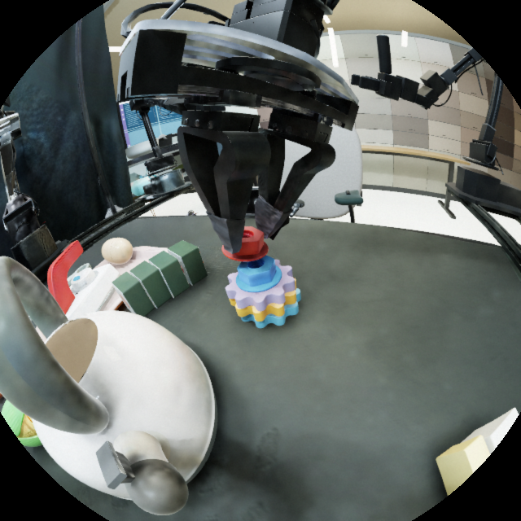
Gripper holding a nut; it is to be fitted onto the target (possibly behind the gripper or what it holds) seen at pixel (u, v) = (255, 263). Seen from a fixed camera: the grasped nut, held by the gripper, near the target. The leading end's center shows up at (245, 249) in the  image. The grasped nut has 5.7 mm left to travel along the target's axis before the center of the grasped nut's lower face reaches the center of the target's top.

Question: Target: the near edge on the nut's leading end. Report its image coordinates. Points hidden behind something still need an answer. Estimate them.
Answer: (247, 262)
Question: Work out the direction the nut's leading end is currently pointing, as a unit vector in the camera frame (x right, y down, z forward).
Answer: [-0.05, 0.83, 0.56]
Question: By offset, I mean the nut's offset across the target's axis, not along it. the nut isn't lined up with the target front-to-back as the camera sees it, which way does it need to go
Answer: forward, toward the camera
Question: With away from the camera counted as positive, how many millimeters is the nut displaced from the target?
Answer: 12.7 mm
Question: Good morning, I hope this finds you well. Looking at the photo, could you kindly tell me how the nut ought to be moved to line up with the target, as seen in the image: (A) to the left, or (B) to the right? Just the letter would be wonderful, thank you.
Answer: B
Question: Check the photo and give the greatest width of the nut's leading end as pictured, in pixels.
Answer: 46 px
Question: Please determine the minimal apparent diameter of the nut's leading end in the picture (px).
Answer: 24 px
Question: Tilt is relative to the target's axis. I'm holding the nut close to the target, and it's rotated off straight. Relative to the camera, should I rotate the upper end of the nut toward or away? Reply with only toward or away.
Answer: away
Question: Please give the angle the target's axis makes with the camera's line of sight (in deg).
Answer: 57°
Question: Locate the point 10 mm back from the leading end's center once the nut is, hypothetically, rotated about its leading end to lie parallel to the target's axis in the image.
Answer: (242, 237)
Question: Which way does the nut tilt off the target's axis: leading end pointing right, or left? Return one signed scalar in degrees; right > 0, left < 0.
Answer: -12
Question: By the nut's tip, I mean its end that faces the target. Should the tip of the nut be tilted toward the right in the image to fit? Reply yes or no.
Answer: yes
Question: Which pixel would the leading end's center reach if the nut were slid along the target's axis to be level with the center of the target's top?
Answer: (246, 255)
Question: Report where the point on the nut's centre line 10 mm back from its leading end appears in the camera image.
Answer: (245, 237)
